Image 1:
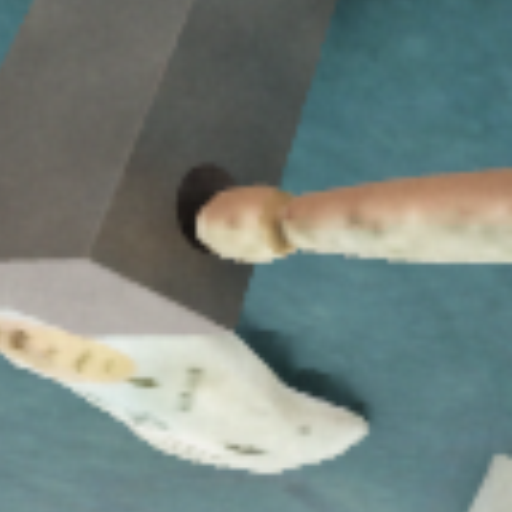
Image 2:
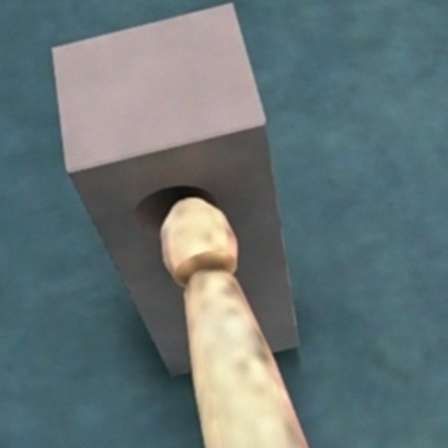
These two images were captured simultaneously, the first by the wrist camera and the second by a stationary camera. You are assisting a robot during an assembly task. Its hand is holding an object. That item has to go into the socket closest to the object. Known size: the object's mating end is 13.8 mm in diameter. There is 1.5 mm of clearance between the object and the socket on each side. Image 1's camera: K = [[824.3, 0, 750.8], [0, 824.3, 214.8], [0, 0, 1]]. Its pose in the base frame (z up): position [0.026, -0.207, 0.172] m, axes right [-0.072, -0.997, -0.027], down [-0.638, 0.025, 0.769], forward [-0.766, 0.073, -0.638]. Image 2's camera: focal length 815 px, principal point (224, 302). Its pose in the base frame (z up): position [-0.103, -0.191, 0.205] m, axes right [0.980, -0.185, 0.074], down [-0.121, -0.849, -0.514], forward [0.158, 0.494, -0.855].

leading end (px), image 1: (202, 225)
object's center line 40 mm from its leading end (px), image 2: (238, 386)
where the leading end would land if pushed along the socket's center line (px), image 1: (192, 225)
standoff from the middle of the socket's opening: 2 mm
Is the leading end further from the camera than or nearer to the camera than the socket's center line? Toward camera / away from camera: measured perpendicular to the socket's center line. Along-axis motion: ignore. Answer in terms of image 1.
nearer
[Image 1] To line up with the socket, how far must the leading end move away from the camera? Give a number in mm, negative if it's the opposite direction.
5
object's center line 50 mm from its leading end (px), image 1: (462, 217)
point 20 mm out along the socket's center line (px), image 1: (313, 205)
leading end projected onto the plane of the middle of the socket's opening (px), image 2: (185, 194)
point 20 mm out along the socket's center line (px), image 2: (192, 298)
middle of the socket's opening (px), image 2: (175, 213)
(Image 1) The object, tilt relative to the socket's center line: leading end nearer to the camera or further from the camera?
further
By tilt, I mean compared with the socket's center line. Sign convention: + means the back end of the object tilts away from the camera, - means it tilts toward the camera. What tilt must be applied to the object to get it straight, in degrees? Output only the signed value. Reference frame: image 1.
+4
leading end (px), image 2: (186, 203)
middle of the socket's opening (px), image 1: (210, 208)
